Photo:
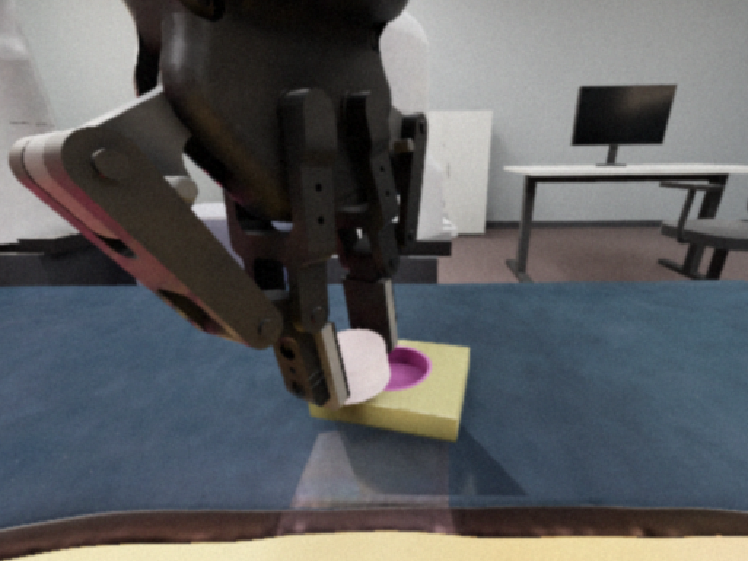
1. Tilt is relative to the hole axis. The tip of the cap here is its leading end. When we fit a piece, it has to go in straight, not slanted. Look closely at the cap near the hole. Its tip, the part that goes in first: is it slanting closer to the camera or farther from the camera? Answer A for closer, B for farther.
B
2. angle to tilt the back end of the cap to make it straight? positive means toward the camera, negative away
-3°
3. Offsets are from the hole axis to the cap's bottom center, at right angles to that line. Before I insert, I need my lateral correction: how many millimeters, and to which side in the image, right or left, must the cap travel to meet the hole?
18.2 mm, right
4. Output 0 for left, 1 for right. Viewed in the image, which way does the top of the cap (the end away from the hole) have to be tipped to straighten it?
1
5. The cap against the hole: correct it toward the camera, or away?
away
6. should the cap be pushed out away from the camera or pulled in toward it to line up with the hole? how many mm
pushed out away from the camera, 11.6 mm
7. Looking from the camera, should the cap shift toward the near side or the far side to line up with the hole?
Far side
